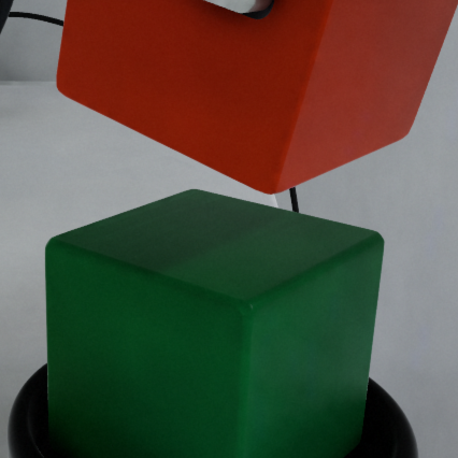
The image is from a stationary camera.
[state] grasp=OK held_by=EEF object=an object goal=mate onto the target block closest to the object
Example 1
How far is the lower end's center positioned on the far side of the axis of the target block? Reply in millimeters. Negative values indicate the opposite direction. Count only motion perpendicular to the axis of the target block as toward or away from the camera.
-1.8

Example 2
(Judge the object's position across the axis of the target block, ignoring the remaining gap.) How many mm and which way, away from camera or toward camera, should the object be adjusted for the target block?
1.8 mm away from the camera.

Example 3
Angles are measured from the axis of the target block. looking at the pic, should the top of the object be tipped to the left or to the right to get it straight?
left

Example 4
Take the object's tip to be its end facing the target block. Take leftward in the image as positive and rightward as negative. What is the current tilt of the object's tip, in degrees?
11°

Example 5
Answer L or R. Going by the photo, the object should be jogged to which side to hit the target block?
L

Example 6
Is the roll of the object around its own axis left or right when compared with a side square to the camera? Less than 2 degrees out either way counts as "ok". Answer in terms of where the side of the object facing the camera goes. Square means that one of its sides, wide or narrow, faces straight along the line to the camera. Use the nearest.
left

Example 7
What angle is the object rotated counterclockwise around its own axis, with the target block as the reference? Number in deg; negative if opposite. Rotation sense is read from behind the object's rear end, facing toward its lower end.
1

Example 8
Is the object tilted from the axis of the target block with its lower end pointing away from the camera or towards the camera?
away

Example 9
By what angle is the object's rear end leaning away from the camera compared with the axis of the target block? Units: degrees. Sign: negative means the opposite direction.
-8

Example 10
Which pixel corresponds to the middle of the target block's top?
(215, 234)

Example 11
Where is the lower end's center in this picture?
(233, 115)

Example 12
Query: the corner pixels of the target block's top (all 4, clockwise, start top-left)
(40, 237), (192, 185), (389, 231), (248, 306)

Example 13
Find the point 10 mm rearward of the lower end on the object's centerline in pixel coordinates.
(246, 65)

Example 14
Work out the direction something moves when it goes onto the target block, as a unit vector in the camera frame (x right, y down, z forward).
[0.02, 0.94, 0.33]

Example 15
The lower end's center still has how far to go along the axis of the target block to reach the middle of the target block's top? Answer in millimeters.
24.6 mm

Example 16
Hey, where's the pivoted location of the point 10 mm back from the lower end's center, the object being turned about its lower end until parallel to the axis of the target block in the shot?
(236, 62)

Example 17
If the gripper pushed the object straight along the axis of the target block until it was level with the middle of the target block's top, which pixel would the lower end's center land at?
(228, 237)
